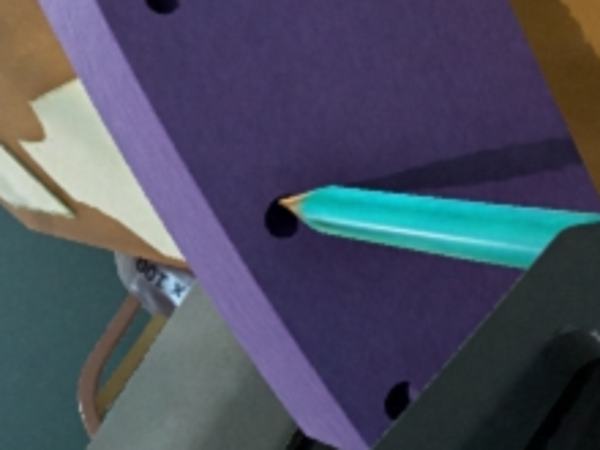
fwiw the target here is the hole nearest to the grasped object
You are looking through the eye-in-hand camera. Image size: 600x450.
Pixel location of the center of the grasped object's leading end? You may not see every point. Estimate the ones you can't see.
[280, 201]

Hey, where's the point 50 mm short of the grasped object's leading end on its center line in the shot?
[494, 233]

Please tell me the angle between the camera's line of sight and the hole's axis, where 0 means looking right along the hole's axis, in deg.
29°

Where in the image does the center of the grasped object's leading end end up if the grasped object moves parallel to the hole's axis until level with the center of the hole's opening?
[277, 201]

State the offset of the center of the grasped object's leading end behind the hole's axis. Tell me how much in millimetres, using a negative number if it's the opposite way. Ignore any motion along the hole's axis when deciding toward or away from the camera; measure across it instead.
-1.6

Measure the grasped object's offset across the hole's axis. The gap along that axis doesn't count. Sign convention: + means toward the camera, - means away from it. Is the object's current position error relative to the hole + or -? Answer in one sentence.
The error is +.

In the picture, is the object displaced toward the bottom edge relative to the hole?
No

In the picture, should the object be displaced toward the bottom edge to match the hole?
Yes

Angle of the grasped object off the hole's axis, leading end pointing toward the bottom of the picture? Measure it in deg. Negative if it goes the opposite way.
-5

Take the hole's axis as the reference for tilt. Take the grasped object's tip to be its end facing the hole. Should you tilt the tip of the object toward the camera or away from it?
away

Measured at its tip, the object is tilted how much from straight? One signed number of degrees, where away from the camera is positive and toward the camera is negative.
-2°
